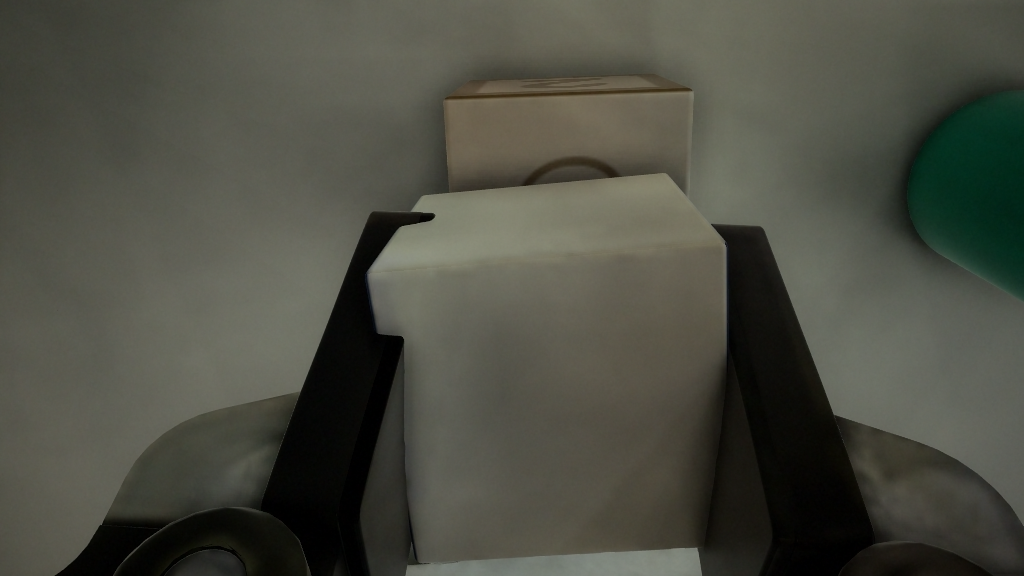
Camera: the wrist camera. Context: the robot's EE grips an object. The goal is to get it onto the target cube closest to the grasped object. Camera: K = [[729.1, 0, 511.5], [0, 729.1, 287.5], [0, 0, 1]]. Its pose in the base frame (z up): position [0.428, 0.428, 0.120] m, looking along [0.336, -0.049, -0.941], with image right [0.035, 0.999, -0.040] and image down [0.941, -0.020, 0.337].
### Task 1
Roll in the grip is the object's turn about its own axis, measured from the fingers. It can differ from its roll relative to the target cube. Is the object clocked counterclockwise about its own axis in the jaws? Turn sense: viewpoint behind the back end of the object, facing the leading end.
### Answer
Yes

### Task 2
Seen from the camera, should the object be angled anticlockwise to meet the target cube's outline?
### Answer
No

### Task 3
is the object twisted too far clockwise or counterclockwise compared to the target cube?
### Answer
counterclockwise

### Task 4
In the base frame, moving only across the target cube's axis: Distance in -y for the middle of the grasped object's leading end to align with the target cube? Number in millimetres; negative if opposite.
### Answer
-2.3

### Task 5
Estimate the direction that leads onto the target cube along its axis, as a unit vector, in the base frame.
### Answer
[0.00, 0.00, -1.00]

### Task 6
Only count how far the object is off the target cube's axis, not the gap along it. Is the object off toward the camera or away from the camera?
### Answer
away from the camera

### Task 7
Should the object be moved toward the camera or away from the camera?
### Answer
toward the camera

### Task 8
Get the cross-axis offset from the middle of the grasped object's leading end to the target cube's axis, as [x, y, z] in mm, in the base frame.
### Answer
[-10.2, 2.3, 0.0]

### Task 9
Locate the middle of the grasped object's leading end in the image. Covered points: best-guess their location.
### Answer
x=552, y=299

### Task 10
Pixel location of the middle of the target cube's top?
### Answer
x=569, y=215

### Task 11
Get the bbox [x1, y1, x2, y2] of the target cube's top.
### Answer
[440, 86, 696, 329]

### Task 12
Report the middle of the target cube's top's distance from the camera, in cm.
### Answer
9.3 cm

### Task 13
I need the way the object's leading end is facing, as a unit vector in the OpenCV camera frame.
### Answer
[0.04, -0.33, 0.94]

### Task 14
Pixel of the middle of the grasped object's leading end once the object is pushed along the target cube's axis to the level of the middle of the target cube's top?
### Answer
x=552, y=291
